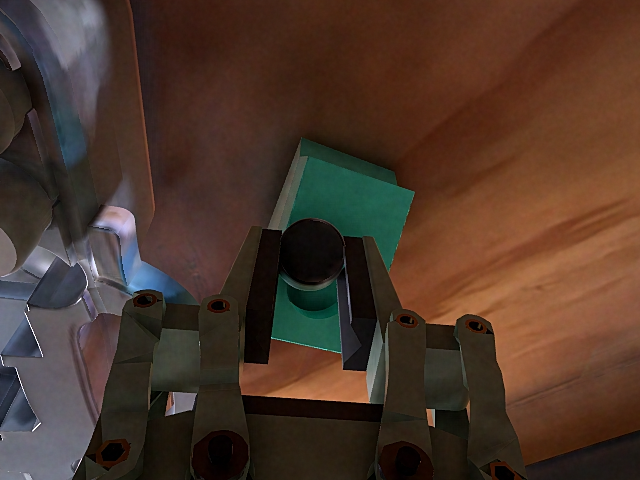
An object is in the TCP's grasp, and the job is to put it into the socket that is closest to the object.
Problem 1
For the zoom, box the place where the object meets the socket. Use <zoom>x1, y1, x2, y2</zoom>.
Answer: <zoom>130, 100, 410, 380</zoom>
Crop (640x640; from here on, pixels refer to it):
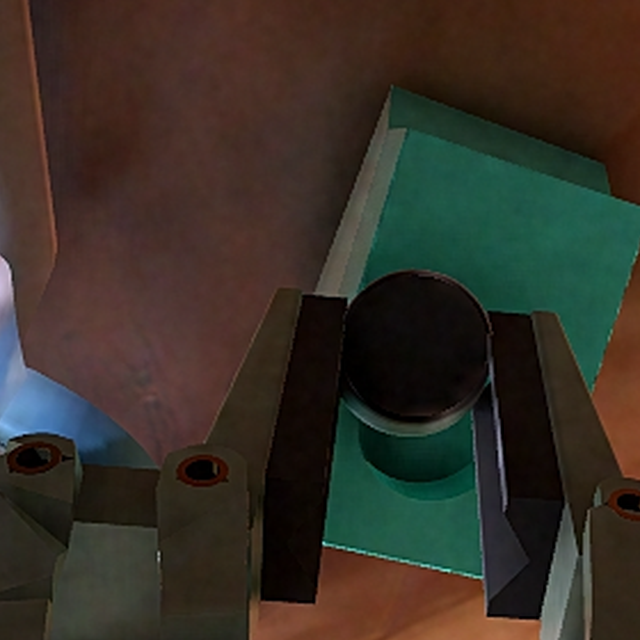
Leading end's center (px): x=410, y=356
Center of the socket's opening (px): x=437, y=423
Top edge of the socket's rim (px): x=437, y=345
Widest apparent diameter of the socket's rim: 160 px
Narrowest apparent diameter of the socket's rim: 150 px
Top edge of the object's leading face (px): x=408, y=276
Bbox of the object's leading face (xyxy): [329, 277, 490, 436]
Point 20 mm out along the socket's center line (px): x=463, y=452
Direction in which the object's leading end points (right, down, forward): [-0.07, 0.13, 0.99]
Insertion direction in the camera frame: [-0.23, -0.16, 0.96]
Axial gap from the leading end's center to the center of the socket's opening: 17.1 mm
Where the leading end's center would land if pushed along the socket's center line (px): x=391, y=339
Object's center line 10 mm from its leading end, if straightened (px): x=422, y=367

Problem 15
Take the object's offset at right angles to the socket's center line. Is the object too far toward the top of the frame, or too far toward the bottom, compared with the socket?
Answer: Too far toward the top

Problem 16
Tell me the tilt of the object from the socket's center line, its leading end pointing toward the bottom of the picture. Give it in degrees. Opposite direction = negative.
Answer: 17

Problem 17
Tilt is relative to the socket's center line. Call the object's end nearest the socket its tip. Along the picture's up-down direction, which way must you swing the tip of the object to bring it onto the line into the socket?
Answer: Upward
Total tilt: 19°
